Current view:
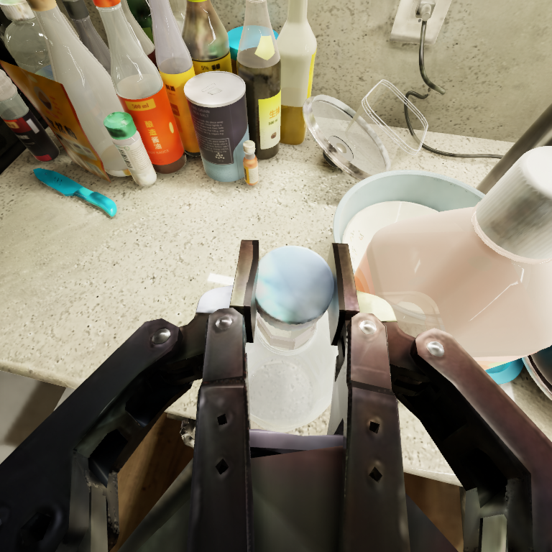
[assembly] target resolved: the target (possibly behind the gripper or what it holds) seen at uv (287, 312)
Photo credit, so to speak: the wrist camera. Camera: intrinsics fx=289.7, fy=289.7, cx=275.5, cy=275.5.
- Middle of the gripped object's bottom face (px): (290, 293)
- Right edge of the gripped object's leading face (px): (328, 297)
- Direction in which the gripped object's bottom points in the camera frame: [-0.01, 0.35, 0.94]
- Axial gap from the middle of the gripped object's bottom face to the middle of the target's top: 5.4 mm
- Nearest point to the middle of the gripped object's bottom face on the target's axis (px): (288, 307)
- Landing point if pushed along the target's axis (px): (290, 298)
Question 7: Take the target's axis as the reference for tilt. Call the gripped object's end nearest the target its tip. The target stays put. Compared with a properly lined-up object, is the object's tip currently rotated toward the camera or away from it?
The tip is rotated 9° away from the camera.
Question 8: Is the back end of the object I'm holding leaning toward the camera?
Yes.
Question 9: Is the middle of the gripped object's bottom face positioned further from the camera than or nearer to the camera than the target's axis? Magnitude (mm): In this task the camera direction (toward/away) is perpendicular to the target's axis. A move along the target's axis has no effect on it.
Further, 6.4 mm
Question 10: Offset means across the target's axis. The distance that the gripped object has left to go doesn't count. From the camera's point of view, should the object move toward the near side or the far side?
Toward the near side.
